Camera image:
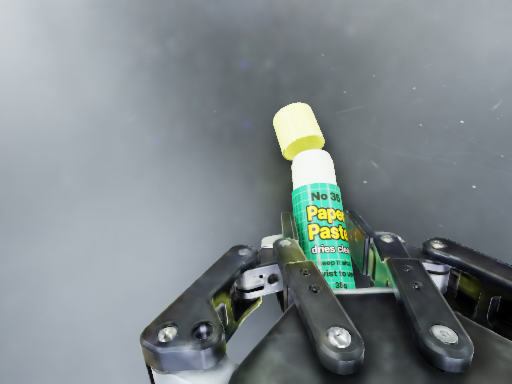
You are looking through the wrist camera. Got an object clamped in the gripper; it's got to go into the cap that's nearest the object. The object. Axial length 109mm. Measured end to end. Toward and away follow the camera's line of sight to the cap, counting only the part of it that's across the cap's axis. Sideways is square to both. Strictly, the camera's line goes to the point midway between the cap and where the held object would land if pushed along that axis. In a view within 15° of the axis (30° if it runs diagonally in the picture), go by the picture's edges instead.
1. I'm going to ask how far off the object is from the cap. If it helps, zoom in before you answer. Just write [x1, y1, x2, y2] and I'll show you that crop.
[230, 70, 440, 280]
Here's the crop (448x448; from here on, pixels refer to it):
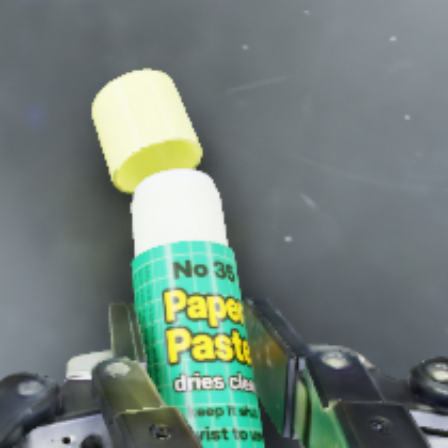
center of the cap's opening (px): (157, 167)
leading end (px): (173, 189)
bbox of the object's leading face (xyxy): [133, 168, 213, 207]
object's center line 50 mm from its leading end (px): (192, 344)
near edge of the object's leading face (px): (166, 169)
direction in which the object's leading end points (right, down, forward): [-0.02, -0.92, 0.39]
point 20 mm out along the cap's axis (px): (175, 218)
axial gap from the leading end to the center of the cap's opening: 12.0 mm
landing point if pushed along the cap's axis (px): (161, 158)
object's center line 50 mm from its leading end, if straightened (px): (229, 338)
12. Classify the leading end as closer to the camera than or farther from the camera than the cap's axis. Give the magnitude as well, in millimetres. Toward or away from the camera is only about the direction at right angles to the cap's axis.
closer, 4.1 mm
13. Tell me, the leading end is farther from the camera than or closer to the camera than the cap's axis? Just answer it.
closer
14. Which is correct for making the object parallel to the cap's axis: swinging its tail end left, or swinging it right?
right
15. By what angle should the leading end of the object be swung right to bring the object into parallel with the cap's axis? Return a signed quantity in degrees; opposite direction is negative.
-12
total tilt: 12°
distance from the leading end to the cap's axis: 4.7 mm
